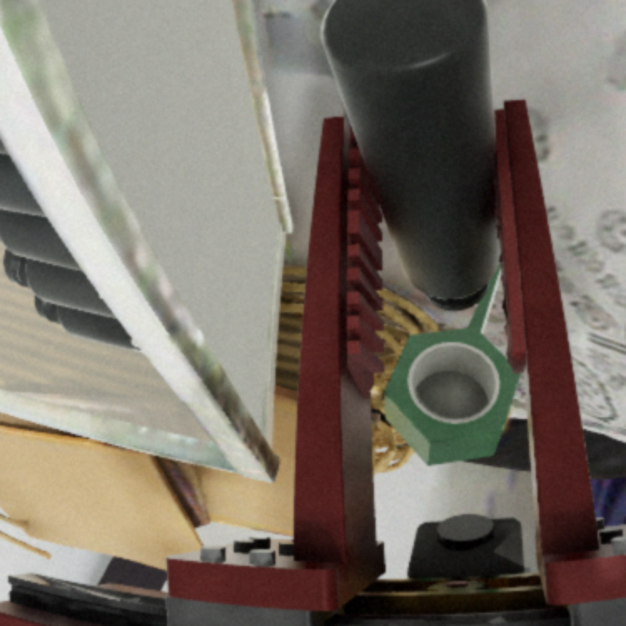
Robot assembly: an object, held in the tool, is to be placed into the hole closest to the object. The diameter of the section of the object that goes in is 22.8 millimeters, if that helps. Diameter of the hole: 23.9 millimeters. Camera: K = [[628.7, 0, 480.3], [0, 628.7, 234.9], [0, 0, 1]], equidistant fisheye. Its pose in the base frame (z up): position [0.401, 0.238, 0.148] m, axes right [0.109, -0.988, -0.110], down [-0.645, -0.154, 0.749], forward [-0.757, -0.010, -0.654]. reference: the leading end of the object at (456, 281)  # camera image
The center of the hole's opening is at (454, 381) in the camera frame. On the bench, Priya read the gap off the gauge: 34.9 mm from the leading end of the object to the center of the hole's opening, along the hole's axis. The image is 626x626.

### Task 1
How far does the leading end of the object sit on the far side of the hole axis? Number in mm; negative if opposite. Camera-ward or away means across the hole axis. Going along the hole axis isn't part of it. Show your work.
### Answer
Leading end at (456, 281), hole at (454, 381)
Gap along the axis ≈ 34.9 mm
Pushed straight in, it lands at (446, 351)
Its miss has a component of 29.1 px farther from the camera
Scale that way ≈ 3.0 px/mm
Offset = 29.1 / 3.0 = 9.7 mm
=> 9.7
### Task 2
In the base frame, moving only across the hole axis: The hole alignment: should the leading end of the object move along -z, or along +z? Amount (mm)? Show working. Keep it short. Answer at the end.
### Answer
Move right ≈ 3.3 mm, along [0.00, -1.00, -0.01]
Move farther from the camera ≈ -9.7 mm, along [0.00, 0.01, -1.00]
z: 3.3 × -0.01 + -9.7 × -1.0 = 9.7 mm
=> 9.7 mm +z
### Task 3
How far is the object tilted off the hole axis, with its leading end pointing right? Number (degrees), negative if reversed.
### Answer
8
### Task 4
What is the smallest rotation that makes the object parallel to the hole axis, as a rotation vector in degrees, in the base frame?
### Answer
[0, 12, -8]
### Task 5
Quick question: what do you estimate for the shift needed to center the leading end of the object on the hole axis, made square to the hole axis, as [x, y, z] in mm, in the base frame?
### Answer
[0.0, -3.4, 9.7]
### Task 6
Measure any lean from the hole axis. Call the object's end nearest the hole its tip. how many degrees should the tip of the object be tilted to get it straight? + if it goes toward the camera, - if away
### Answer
+12°
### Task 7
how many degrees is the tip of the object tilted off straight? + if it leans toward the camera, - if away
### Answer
-12°
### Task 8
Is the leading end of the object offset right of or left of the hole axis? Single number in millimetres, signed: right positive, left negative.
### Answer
-3.3
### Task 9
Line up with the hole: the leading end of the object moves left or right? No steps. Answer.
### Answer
Right
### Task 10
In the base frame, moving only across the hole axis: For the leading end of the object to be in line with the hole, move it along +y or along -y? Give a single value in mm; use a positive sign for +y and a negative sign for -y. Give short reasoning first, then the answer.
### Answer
Move right ≈ 3.3 mm, along [0.00, -1.00, -0.01]
Move farther from the camera ≈ -9.7 mm, along [0.00, 0.01, -1.00]
y: 3.3 × -1.0 + -9.7 × 0.01 = -3.4 mm
=> -3.4
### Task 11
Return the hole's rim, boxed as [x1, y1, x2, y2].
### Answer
[412, 345, 495, 419]
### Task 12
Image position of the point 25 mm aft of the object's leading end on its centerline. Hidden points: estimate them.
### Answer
(445, 232)
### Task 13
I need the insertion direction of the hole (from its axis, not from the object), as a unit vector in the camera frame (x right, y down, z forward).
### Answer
[-0.11, 0.64, 0.76]
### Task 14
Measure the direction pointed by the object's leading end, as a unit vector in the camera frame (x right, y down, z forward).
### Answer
[0.06, 0.49, 0.87]
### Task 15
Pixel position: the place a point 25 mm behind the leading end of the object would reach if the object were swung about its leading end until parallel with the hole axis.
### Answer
(465, 214)
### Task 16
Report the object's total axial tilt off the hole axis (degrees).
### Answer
15
